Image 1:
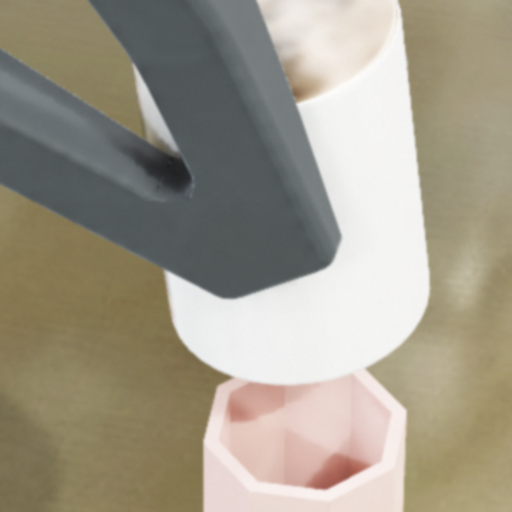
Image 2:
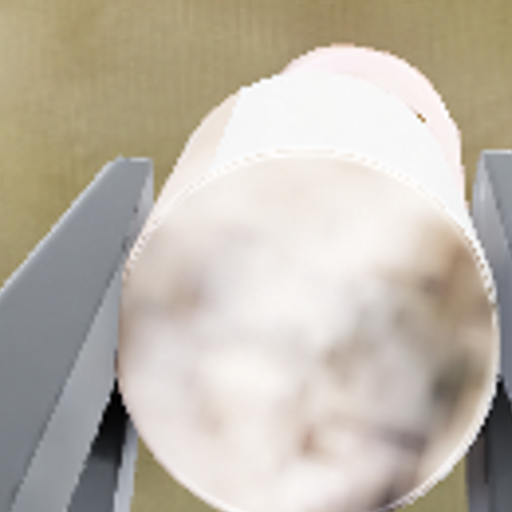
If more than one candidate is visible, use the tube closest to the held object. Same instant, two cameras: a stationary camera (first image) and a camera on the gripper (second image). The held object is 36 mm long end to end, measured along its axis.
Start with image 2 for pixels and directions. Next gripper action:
Swing the held object's tail end 7° toward the top of the picture, pivoting on its leading end. Shift the held object 5.3 mm to the right and 2.1 mm toward the top of the picture. Then push it straight on.
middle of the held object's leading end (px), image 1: (300, 299)
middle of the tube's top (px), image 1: (305, 426)
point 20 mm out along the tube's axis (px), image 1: (307, 285)
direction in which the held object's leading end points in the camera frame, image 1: [0.11, 0.75, 0.66]
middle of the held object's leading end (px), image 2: (312, 212)
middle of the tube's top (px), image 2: (364, 176)
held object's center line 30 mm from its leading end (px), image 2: (307, 315)
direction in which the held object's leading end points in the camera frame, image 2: [0.03, -0.03, 1.00]
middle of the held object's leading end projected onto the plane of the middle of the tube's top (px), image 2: (311, 197)
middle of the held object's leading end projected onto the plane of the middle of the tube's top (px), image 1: (299, 386)
